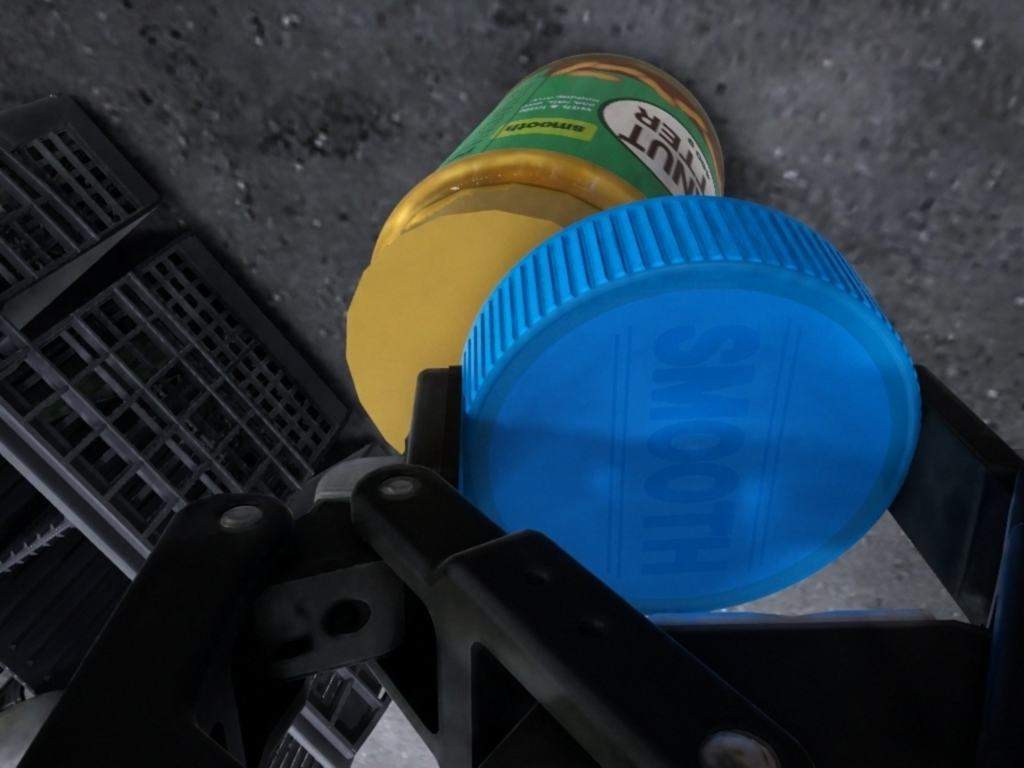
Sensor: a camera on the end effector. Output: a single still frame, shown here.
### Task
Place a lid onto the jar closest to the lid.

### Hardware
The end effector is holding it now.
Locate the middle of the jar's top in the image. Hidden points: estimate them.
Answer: (503, 371)

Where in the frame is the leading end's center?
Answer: (666, 386)

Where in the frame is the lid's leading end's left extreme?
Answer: (464, 347)

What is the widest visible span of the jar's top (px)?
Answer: 339 px

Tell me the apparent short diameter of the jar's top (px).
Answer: 283 px

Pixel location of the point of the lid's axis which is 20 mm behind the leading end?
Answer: (687, 461)

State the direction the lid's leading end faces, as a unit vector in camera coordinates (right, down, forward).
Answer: [-0.03, -0.58, 0.81]

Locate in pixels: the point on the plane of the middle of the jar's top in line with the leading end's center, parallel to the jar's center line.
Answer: (674, 347)

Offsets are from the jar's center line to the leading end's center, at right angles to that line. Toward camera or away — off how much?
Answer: 17.5 mm toward the camera.

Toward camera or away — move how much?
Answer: 17.5 mm away from the camera.

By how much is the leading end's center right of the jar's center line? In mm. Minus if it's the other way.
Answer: 29.1

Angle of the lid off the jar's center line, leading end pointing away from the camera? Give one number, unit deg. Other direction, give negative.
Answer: -1

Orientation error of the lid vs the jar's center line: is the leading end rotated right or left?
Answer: Left

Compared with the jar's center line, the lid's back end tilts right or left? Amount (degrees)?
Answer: Right, 16°
